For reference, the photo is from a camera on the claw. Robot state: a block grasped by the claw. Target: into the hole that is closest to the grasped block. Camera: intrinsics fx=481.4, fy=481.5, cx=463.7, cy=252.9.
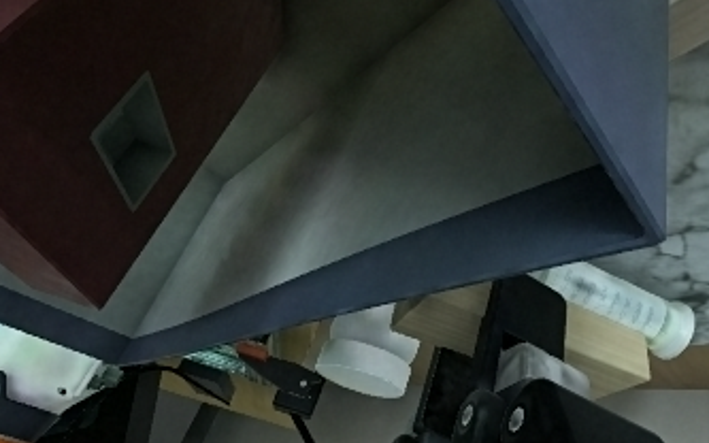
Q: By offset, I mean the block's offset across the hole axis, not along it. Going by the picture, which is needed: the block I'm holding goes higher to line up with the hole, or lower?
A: higher

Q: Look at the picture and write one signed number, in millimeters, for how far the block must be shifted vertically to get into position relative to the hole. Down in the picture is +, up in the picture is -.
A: -9.6 mm

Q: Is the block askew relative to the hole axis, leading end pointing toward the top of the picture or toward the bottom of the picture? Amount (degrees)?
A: up, 1.4 degrees

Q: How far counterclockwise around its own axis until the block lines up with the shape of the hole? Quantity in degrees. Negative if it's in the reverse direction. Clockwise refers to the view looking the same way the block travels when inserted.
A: 7.8

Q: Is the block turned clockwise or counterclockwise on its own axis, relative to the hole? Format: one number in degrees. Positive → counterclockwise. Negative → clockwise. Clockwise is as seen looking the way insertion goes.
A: -7.8

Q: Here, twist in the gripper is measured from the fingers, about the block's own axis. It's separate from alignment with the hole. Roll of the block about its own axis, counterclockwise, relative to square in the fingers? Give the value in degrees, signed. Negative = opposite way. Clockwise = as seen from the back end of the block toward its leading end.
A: 3.0

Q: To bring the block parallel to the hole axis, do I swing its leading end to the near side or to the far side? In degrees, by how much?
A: far side, 12.1 degrees

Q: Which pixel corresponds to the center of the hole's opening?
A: (139, 146)

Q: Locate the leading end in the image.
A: (412, 288)

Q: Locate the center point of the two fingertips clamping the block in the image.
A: (501, 306)

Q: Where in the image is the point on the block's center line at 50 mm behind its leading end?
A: (560, 345)

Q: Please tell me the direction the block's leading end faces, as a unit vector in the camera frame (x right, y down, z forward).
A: [-0.86, -0.37, -0.36]

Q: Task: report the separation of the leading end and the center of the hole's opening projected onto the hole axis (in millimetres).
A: 75.1 mm

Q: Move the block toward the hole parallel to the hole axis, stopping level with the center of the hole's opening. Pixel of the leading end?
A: (120, 181)
